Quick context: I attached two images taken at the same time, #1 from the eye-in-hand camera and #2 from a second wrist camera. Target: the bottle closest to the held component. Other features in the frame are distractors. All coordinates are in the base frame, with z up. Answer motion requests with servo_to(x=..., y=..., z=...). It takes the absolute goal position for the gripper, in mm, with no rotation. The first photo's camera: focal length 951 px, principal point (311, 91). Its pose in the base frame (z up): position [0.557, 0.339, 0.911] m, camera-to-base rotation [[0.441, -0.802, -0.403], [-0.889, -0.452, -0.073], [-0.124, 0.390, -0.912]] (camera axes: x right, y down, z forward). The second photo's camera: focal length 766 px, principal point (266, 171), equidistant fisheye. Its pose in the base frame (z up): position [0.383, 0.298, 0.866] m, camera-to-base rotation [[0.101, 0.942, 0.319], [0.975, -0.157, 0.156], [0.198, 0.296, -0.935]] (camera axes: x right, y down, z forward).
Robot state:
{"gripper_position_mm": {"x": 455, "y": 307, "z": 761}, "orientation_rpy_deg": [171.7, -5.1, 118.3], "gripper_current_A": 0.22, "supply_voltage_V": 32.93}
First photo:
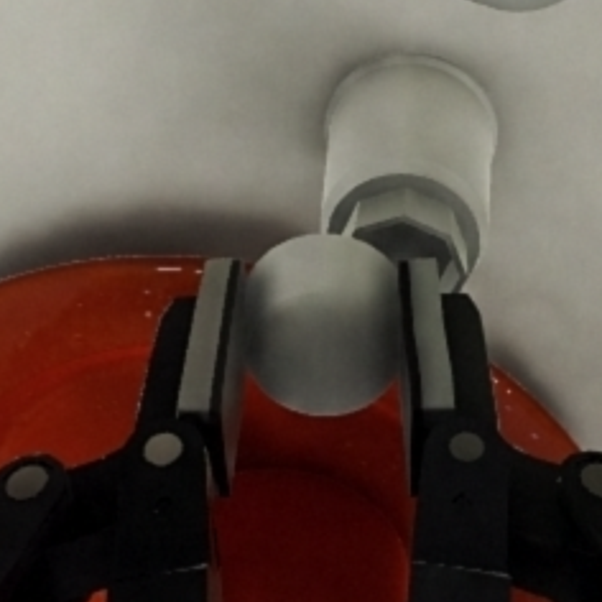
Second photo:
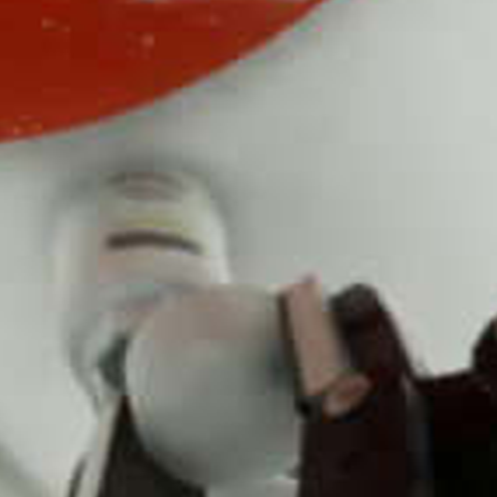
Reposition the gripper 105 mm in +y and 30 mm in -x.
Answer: servo_to(x=425, y=412, z=761)
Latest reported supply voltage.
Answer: 32.93 V
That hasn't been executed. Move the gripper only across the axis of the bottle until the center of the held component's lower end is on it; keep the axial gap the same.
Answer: servo_to(x=463, y=295, z=761)
